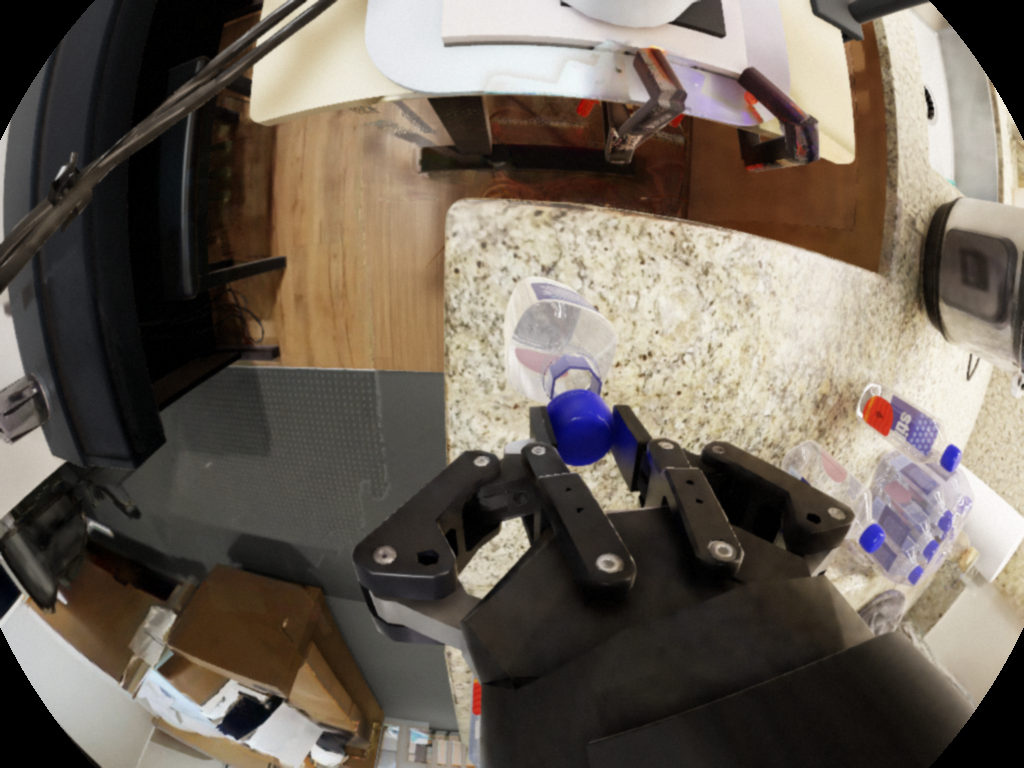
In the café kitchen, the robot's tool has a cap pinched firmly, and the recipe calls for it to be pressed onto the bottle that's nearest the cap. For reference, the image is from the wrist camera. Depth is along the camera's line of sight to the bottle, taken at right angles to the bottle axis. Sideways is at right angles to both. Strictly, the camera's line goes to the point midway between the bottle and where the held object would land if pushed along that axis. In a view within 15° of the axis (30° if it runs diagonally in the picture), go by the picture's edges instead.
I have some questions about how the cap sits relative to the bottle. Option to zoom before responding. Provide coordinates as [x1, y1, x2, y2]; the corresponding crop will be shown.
[510, 330, 660, 480]
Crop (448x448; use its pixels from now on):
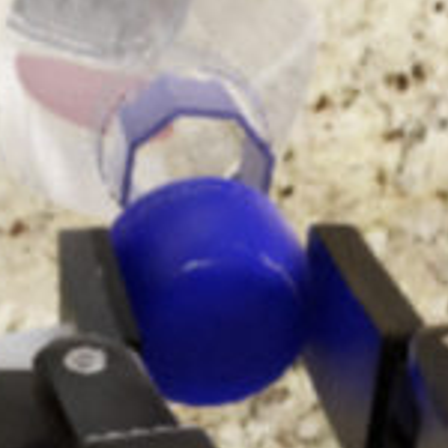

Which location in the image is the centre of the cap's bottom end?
(195, 260)

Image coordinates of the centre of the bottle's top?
(198, 180)

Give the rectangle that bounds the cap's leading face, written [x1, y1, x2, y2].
[96, 172, 293, 341]

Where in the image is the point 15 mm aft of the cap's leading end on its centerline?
(211, 315)

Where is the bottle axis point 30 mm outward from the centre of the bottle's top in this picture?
(234, 266)

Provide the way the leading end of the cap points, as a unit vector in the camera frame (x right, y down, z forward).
[-0.02, -0.46, 0.89]

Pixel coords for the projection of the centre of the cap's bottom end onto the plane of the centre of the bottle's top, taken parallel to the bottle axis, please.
(181, 220)

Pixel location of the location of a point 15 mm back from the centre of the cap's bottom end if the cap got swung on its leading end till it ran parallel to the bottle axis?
(212, 308)

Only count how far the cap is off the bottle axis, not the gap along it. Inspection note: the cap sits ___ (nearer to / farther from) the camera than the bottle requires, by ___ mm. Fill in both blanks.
Farther from, 6 mm

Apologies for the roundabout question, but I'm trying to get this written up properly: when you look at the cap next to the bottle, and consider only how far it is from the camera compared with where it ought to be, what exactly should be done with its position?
Move it closer to the camera

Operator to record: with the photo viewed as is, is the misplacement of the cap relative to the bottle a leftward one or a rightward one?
Leftward

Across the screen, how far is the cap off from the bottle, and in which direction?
5 mm to the left

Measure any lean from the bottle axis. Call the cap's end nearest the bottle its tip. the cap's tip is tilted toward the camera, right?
yes

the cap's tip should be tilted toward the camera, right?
no

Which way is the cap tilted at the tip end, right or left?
Right

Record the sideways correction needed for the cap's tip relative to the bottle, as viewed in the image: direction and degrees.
Left, 2°
